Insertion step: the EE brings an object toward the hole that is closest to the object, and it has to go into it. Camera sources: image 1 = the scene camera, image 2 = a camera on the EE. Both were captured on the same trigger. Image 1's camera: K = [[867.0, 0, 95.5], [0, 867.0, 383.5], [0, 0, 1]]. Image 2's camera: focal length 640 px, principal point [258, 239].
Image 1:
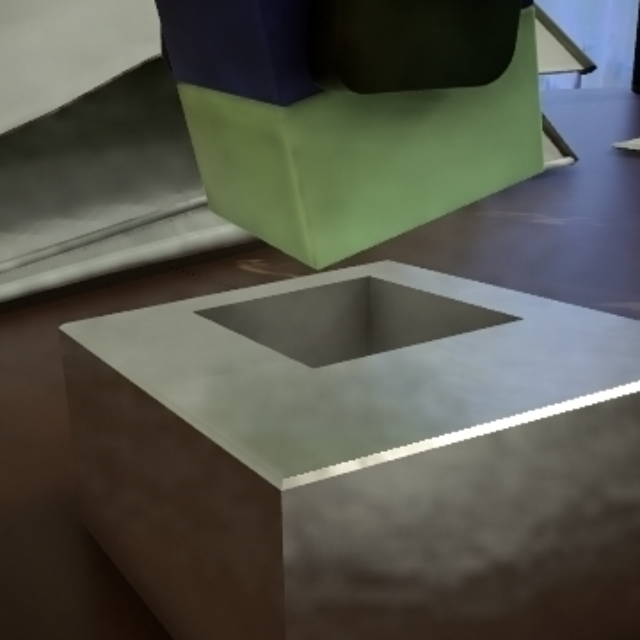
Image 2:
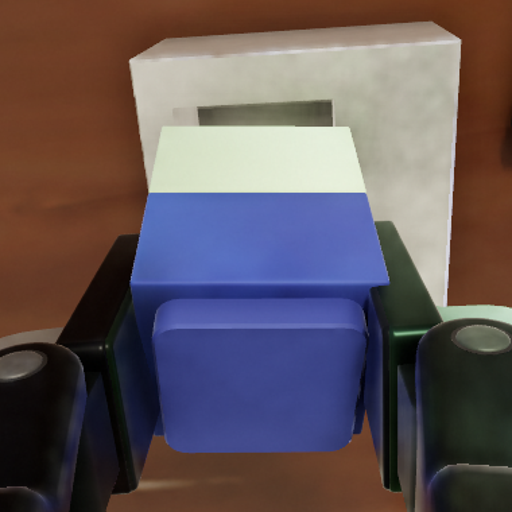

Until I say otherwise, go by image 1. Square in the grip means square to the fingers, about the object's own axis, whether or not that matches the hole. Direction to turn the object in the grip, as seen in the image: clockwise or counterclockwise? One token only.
counterclockwise

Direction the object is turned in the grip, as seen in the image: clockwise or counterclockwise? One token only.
clockwise

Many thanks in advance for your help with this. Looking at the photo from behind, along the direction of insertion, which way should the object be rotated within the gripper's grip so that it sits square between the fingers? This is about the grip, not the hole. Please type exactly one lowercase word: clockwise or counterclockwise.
counterclockwise

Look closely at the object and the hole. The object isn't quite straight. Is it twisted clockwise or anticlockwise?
clockwise

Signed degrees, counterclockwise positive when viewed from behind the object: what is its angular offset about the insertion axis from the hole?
-5

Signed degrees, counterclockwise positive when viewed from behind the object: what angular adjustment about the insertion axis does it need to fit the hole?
+5

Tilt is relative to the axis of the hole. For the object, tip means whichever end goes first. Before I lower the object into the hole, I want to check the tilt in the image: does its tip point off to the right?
Yes

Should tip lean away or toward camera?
toward

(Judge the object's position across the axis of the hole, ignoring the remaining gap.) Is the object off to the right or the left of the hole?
It's off to the right.

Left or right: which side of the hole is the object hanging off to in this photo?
right

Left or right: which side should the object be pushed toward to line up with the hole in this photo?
left
